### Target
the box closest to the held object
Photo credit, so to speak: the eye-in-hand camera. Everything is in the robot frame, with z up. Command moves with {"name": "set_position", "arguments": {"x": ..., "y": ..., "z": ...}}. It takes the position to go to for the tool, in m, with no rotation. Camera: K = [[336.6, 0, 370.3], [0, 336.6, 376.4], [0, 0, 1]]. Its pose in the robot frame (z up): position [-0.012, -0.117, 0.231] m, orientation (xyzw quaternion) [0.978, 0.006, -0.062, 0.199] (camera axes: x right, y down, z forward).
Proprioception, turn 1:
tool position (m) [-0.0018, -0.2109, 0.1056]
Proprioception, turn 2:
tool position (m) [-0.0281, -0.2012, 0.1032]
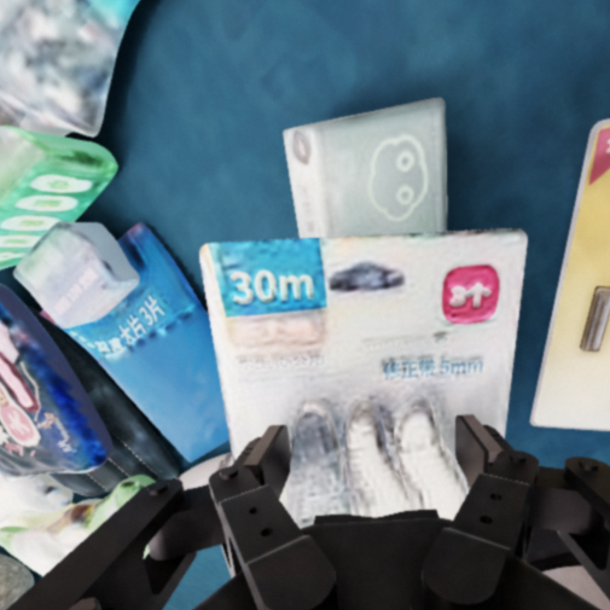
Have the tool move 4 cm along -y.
{"name": "set_position", "arguments": {"x": -0.0281, "y": -0.2412, "z": 0.1032}}

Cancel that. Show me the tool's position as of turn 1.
[-0.0018, -0.2109, 0.1056]
